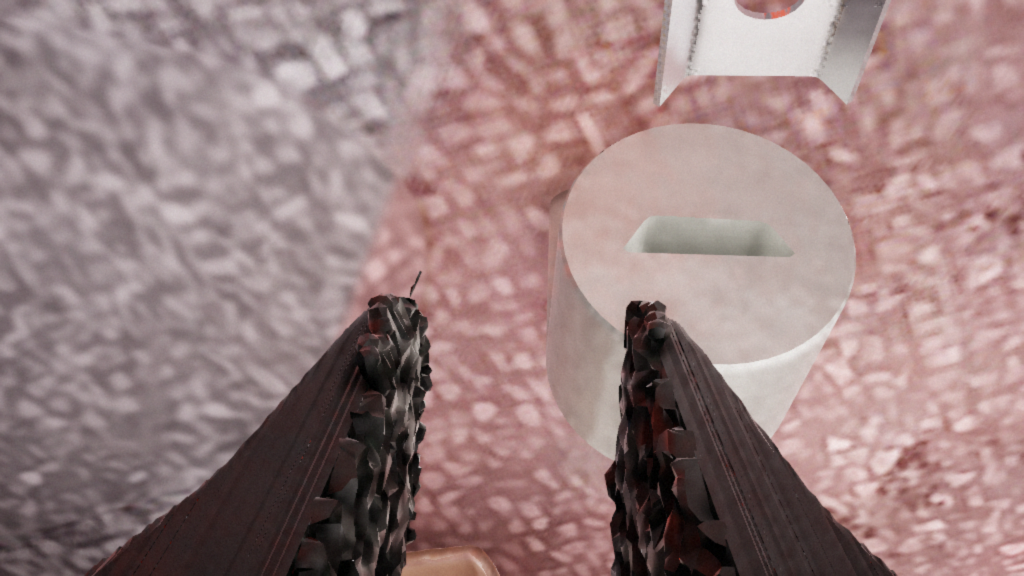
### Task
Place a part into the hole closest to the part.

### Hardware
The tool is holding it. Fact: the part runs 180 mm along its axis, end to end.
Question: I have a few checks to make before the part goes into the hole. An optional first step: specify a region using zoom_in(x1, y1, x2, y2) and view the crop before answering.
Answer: zoom_in(560, 0, 960, 400)
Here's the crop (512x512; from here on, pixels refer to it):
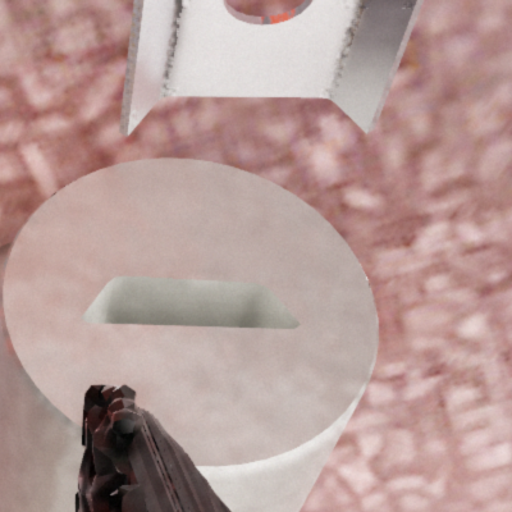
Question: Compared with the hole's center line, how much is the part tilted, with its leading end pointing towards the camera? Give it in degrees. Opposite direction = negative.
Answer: -6
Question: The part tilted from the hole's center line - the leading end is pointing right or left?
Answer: right
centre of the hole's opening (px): (189, 301)
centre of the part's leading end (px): (244, 111)
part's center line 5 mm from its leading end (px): (253, 74)
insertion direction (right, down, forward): [-0.03, 0.53, 0.85]
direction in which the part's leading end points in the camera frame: [0.04, 0.45, 0.89]
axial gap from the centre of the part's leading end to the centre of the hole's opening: 29.4 mm
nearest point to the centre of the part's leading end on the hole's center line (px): (248, 108)
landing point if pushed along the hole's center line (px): (185, 303)
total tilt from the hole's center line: 6°
